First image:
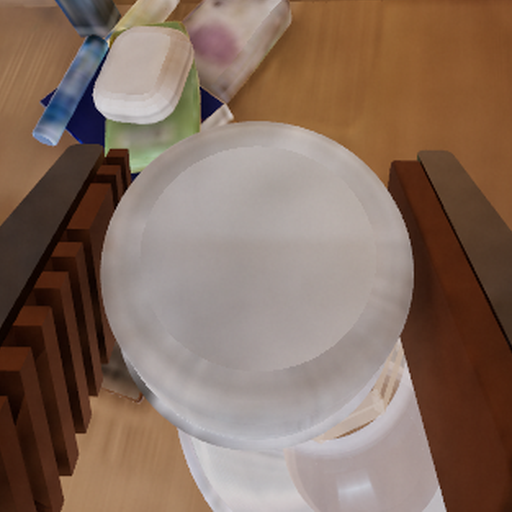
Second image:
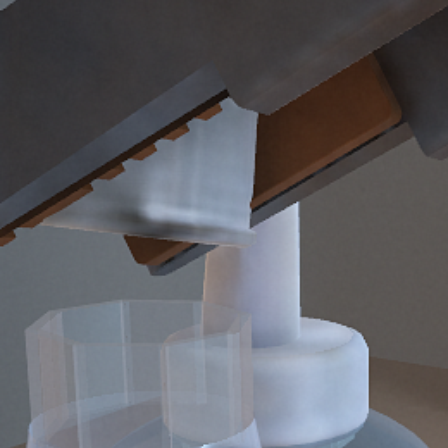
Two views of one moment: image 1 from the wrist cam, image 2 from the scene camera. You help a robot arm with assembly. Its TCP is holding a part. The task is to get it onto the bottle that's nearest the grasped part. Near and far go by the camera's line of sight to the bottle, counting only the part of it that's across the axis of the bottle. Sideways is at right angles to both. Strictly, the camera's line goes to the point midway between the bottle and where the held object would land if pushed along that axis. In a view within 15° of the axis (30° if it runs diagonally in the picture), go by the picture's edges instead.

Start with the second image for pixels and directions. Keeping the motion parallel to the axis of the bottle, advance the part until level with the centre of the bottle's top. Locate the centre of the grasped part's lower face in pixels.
[118, 329]
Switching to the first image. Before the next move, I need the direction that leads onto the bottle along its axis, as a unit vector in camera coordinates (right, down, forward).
[0.18, 0.49, 0.85]
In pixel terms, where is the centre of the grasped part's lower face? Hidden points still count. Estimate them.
[256, 301]
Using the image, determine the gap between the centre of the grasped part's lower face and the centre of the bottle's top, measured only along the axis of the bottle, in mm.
11 mm
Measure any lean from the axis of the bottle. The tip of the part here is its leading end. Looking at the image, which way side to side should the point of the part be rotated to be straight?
Right
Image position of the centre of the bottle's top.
[306, 327]
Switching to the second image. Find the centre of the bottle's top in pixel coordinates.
[142, 321]
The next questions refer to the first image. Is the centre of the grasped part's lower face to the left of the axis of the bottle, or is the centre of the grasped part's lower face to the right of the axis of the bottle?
left
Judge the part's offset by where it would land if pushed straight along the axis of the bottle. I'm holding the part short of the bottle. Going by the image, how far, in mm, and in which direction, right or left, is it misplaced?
4 mm, left
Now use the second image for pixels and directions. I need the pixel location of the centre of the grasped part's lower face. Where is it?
[112, 232]
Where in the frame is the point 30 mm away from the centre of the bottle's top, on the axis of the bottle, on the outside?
[129, 56]
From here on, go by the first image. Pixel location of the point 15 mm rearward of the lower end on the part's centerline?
[258, 255]
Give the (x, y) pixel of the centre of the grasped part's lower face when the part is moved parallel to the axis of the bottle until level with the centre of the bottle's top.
[273, 326]
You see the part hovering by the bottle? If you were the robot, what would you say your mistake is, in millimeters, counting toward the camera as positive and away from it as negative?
-2 mm
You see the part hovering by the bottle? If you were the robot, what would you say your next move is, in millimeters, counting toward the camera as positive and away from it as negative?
+2 mm
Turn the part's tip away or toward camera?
toward
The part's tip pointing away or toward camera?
away
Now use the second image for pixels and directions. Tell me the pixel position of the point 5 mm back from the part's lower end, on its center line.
[117, 187]
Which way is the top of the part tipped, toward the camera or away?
away
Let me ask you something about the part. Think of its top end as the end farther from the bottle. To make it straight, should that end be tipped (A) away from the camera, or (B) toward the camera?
B
